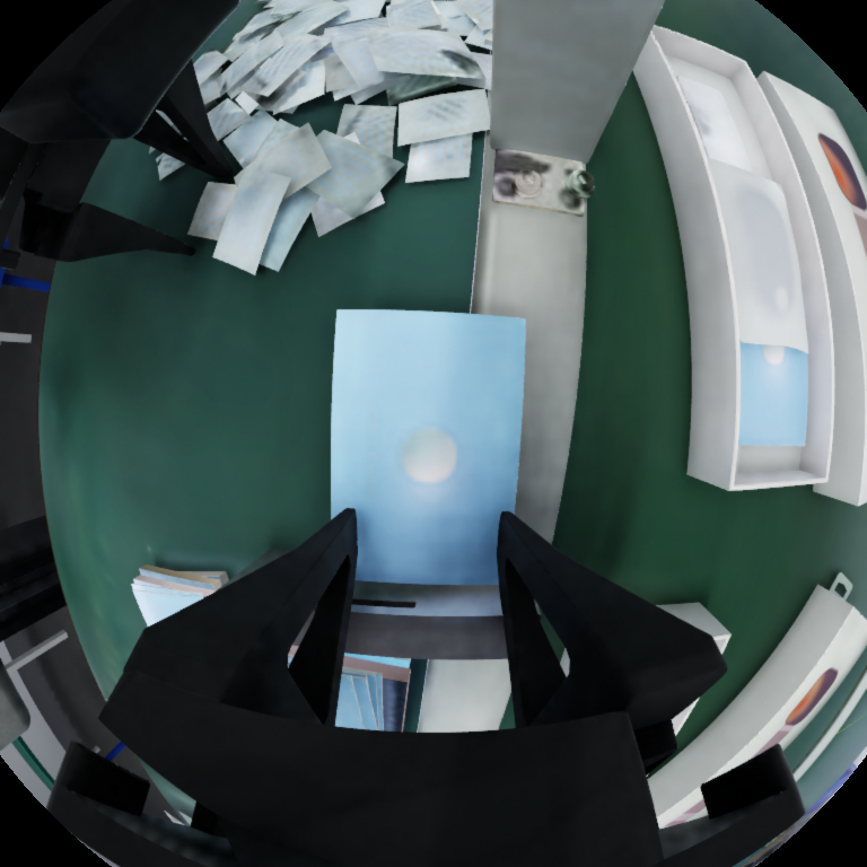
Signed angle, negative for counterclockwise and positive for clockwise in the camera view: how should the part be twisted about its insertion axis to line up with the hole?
7°
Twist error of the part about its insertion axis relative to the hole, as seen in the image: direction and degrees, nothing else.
counterclockwise 7°
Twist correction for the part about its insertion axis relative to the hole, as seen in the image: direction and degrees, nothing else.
clockwise 7°
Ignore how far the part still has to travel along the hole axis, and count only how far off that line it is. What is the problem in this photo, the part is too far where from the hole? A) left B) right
B
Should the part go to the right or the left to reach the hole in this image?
The left
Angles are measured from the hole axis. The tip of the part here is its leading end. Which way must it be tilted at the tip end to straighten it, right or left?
right
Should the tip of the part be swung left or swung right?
It should be swung right.
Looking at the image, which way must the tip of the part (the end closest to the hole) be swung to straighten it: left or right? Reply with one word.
right
